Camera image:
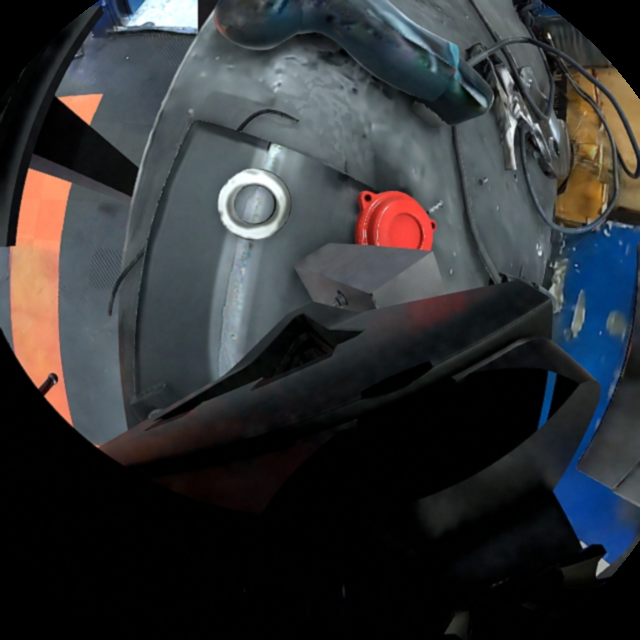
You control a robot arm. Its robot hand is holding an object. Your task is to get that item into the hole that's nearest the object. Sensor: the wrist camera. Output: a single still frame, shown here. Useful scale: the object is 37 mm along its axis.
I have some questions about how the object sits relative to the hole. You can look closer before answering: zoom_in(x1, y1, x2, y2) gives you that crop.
zoom_in(290, 240, 390, 340)
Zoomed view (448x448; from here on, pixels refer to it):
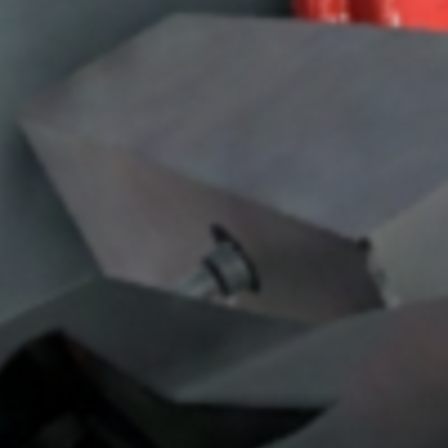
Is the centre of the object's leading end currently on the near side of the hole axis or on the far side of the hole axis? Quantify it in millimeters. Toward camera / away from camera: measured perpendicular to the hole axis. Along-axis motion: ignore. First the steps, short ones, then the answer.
Leading end at (241, 260), hole at (235, 258)
Gap along the axis ≈ 1.7 mm
Pushed straight in, it lands at (258, 249)
Its miss has a component of 23.8 px to the near side
Scale that way ≈ 3.02 px/mm
Offset = 23.8 / 3.02 = 7.9 mm
Answer: near side, 7.9 mm
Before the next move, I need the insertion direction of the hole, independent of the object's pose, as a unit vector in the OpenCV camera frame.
[0.82, -0.55, 0.14]
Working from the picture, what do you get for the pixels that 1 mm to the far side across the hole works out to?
2.8
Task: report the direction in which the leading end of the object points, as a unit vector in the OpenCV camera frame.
[0.83, -0.54, 0.13]
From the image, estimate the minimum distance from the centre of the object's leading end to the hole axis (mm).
7.9 mm
